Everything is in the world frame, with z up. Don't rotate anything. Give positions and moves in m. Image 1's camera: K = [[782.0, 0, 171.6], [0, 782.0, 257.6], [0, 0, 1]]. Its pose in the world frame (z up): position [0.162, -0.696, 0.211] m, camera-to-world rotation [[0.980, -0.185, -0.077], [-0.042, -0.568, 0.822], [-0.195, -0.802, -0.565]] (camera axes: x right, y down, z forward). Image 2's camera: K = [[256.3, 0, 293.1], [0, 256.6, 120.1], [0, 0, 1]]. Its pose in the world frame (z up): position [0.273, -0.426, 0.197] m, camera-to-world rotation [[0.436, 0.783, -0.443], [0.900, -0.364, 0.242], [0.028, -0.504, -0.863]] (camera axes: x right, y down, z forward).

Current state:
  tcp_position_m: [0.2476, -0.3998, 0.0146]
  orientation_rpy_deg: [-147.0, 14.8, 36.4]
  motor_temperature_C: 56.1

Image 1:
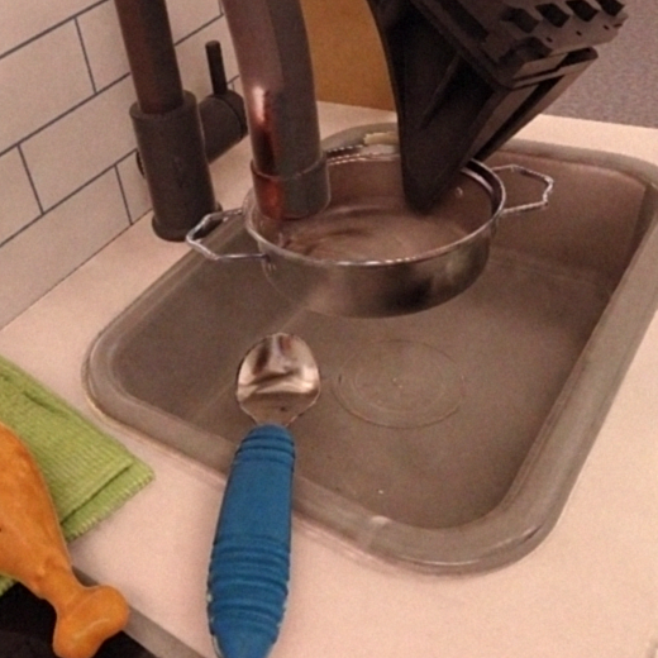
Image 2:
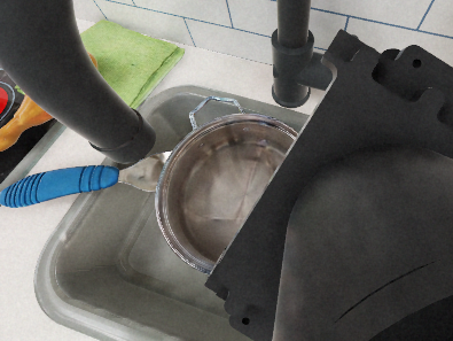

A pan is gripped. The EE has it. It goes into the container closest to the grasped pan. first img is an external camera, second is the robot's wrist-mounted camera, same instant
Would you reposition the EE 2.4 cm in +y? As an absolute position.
[0.2476, -0.3758, 0.0146]
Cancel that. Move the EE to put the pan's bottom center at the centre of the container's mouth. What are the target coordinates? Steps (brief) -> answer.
Now at [0.2476, -0.3998, 0.0146]
Move by [0.0081, -0.0018, -0.0036]
x: 0.2476 + 0.0081 = 0.2557
y: -0.3998 - 0.0018 = -0.4016
z: 0.0146 - 0.0036 = 0.0110
So: [0.2557, -0.4016, 0.0110]
